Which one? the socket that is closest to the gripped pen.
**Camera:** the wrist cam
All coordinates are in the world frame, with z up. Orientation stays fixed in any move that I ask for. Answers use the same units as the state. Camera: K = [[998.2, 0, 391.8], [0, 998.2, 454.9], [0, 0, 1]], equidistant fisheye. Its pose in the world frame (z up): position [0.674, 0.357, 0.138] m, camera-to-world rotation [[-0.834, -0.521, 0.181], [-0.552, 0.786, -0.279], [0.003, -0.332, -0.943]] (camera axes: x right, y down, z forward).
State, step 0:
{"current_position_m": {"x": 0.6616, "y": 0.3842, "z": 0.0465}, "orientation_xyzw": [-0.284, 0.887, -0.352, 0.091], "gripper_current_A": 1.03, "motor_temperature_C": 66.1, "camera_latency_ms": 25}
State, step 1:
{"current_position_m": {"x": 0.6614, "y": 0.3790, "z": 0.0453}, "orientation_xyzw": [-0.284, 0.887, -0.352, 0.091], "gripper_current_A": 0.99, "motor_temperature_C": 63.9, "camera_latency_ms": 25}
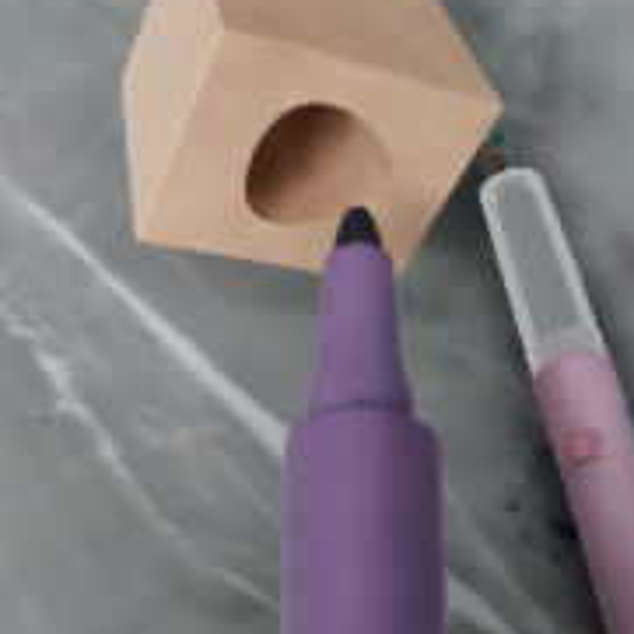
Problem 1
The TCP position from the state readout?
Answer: {"x": 0.6614, "y": 0.3790, "z": 0.0453}
